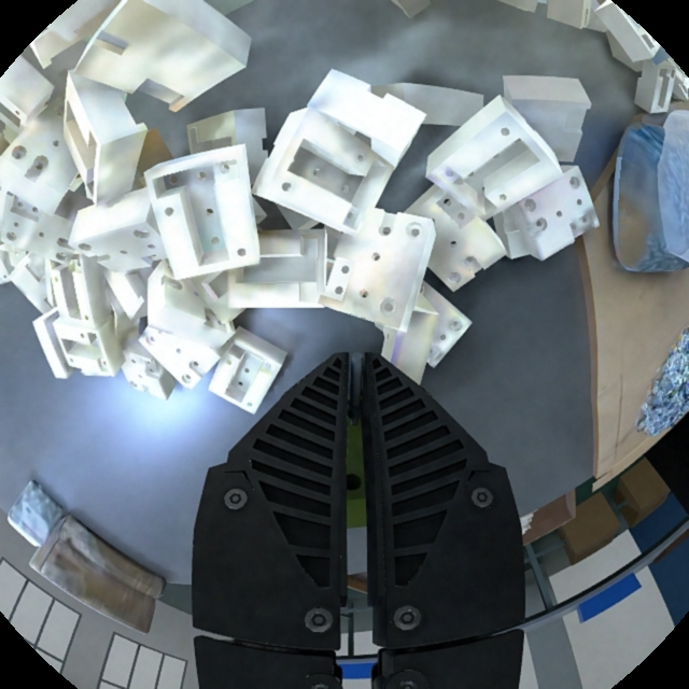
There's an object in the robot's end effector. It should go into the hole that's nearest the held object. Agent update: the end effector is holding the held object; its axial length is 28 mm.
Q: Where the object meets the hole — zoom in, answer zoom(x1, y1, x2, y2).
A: zoom(280, 300, 490, 510)
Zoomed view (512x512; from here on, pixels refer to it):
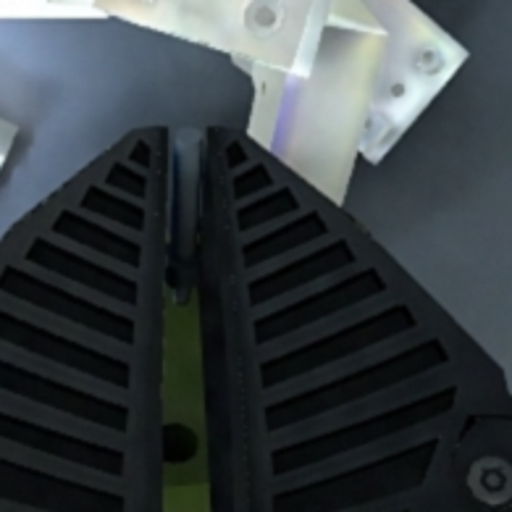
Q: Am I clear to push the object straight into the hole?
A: Not yet. Tilt the object's rear end 6° away from the viewer, pivoting on its leading end. Shift the object 6.9 mm toward the viewer. Then push it straight in.
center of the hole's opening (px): (174, 442)
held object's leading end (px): (181, 298)
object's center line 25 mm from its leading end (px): (189, 156)
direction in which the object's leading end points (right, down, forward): [-0.02, 0.84, 0.54]
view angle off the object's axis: 43°
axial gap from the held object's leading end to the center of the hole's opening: 24.6 mm
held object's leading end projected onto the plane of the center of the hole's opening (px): (175, 409)
